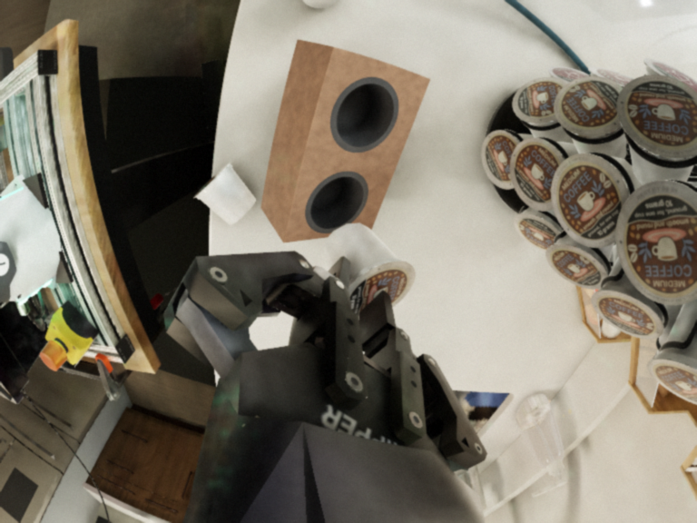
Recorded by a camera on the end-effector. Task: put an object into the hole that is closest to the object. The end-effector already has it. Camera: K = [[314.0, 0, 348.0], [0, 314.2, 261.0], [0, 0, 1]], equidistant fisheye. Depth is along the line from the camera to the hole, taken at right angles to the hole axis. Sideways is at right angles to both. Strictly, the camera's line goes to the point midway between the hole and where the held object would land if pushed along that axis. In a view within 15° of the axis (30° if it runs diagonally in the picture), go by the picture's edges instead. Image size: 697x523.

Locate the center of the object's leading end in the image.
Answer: (346, 244)
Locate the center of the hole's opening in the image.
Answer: (338, 203)
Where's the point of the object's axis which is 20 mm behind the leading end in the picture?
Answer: (359, 264)
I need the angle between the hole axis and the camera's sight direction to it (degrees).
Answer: 46.4
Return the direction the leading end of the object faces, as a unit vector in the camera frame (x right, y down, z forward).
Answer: [-0.42, -0.66, 0.62]
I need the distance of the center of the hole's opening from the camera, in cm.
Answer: 23.5 cm
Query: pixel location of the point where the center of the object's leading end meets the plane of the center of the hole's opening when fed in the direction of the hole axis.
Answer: (322, 216)
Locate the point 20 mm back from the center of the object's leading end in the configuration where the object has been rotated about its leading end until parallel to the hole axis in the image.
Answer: (363, 263)
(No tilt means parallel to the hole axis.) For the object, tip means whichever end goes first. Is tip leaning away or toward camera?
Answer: away
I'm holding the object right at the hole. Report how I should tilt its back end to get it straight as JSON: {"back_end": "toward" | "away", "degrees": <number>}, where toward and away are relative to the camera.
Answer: {"back_end": "away", "degrees": 4.4}
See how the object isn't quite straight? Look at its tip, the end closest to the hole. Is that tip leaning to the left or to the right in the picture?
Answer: Right
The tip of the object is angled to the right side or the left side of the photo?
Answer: It is angled to the right side.
